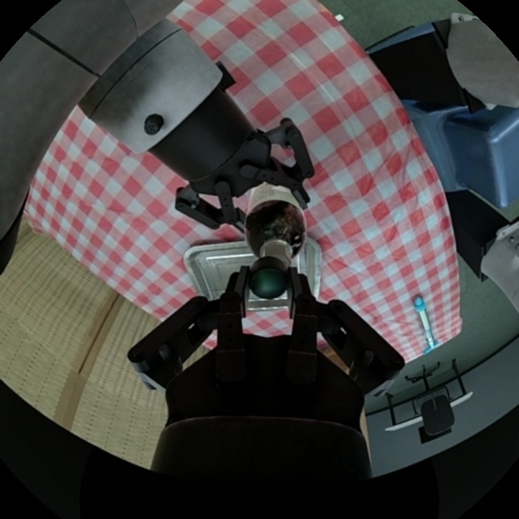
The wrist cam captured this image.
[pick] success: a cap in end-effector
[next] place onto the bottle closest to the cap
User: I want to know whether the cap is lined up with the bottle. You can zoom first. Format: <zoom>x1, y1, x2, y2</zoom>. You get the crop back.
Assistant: <zoom>230, 230, 330, 330</zoom>
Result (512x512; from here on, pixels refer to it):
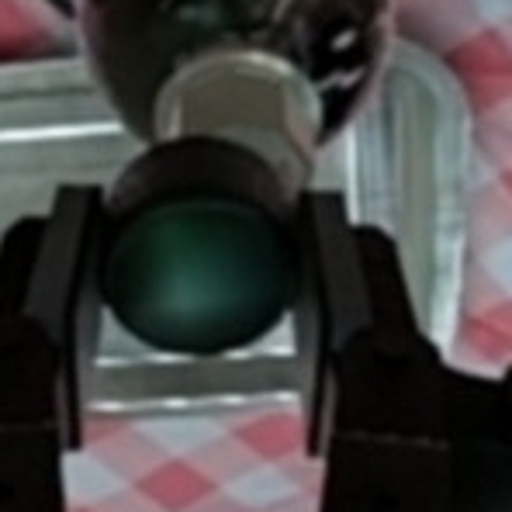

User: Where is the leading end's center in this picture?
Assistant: x=200, y=219

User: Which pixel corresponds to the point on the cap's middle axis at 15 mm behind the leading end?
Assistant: x=199, y=272

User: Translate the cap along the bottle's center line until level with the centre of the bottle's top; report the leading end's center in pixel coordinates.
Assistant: x=200, y=176

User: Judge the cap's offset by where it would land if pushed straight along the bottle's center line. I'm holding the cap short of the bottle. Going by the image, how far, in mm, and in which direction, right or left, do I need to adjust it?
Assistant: 6 mm, right

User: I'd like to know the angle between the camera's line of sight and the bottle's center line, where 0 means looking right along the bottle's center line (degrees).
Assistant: 40°

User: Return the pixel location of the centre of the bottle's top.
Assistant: x=240, y=177

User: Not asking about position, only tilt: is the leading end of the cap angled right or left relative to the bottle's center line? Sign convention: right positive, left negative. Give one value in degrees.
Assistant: 0

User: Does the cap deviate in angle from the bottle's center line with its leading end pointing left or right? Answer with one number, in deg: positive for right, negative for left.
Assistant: 0

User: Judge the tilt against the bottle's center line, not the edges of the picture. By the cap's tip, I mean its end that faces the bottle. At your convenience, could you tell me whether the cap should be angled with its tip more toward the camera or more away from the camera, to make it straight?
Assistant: Toward

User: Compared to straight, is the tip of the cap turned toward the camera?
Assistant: No

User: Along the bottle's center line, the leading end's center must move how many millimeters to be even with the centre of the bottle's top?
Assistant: 10 mm

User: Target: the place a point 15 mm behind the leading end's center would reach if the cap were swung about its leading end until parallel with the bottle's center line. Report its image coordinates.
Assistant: x=199, y=288

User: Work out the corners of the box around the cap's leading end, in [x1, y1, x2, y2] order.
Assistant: [105, 134, 296, 298]

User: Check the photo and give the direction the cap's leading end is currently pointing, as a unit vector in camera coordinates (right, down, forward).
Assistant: [0.05, -0.46, 0.89]

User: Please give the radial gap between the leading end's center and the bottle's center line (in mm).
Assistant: 6 mm

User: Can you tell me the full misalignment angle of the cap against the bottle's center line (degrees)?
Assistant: 11°
